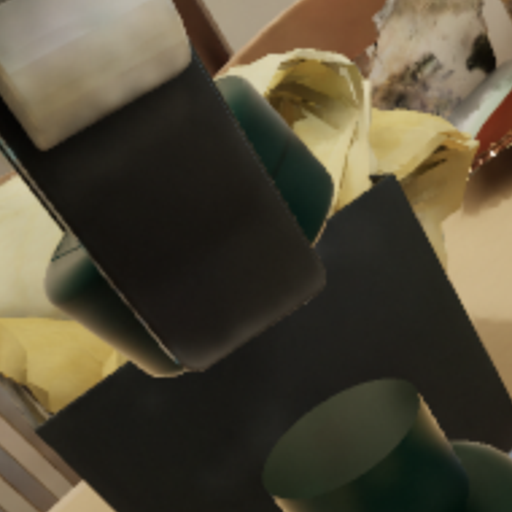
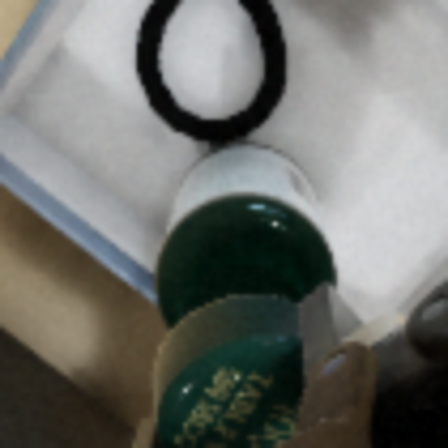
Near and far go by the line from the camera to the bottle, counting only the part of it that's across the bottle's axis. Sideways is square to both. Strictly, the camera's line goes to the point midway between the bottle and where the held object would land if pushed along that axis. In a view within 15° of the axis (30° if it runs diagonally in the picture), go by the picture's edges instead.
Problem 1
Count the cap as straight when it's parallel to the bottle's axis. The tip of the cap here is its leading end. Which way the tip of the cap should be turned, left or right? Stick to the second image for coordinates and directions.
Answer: It should be turned to the right.
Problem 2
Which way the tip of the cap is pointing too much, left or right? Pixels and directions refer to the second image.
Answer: It points too much to the left.
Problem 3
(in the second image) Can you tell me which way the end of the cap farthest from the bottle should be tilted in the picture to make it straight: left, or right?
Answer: Left
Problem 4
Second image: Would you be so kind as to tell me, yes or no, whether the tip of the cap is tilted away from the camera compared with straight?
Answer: No
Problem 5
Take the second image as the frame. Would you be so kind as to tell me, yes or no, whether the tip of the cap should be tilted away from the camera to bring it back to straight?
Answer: Yes
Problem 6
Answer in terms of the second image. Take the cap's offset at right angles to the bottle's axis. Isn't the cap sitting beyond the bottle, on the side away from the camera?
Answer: No
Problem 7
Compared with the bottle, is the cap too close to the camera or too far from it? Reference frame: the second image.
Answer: Too close
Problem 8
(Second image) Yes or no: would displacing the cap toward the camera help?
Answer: No
